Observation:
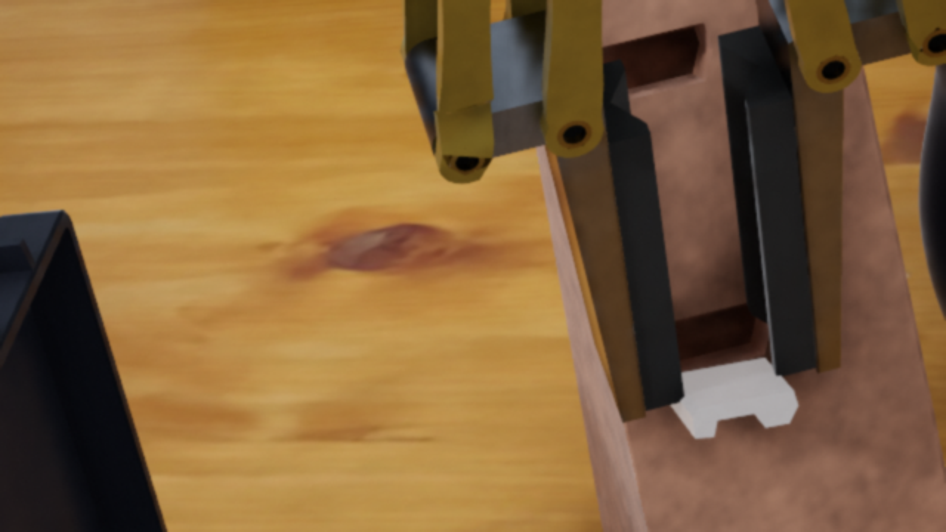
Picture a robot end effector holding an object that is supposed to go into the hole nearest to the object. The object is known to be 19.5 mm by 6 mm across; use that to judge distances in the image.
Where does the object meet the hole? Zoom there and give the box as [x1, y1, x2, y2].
[620, 210, 850, 440]
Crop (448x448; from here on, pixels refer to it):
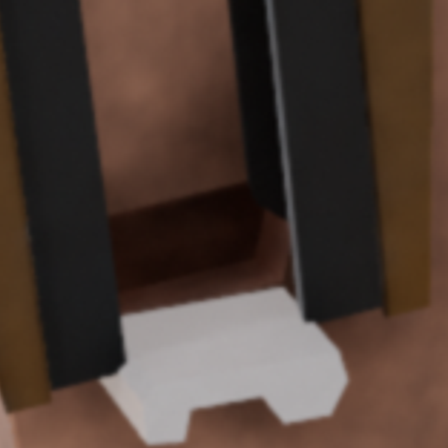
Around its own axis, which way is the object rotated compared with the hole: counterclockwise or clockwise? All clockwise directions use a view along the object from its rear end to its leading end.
Clockwise
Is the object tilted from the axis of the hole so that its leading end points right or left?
Left
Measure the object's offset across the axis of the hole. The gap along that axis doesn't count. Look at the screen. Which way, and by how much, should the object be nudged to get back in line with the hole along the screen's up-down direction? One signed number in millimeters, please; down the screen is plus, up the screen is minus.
-6 mm
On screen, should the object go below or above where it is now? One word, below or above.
above
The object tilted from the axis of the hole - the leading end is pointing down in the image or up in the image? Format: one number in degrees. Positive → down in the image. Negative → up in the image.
-5
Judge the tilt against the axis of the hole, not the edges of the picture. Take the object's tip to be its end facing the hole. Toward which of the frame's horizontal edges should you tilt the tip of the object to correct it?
Toward the bottom edge
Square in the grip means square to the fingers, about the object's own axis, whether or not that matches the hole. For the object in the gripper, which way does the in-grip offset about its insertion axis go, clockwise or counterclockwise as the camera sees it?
clockwise
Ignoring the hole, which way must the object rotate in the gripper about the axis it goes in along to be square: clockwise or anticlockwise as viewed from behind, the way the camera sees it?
anticlockwise
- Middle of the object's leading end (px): [192, 333]
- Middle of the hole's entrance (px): [175, 254]
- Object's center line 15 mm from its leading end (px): [228, 378]
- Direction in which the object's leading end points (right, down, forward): [-0.16, -0.25, 0.96]
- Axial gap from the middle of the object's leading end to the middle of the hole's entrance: 10 mm
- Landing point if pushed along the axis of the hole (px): [172, 312]
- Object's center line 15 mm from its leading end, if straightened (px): [224, 364]
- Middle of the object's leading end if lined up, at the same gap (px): [196, 274]
